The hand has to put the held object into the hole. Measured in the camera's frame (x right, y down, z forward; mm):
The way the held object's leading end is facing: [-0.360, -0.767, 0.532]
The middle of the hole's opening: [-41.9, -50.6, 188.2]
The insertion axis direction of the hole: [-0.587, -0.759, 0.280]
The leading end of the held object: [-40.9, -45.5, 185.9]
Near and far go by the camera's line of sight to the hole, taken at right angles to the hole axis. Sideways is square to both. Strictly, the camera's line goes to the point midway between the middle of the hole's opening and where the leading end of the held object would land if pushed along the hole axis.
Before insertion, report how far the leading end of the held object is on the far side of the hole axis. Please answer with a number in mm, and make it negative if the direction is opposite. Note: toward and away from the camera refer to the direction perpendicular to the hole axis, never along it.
-0.9
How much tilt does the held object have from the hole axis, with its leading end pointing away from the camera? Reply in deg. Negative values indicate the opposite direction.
+16
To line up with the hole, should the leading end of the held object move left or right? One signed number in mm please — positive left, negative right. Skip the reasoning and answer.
-2.4
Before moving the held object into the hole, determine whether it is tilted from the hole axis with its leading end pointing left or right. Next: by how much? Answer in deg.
right, 11 degrees
